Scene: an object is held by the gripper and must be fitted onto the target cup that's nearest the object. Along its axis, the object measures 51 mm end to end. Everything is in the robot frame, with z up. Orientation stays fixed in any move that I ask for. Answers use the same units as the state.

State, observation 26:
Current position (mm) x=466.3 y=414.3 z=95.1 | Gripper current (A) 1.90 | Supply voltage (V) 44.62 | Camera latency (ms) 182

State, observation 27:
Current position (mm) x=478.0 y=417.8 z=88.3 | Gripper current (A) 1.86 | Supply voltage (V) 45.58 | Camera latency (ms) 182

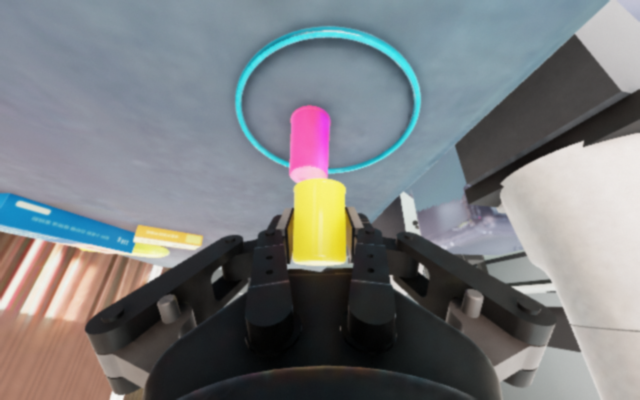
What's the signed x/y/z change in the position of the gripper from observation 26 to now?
x=11.7 y=3.5 z=-6.8
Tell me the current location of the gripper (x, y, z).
x=478.0 y=417.8 z=88.3
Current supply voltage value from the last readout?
45.58 V
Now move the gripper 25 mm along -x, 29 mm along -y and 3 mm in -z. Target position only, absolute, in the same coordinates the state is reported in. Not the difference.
x=453.0 y=388.8 z=85.3
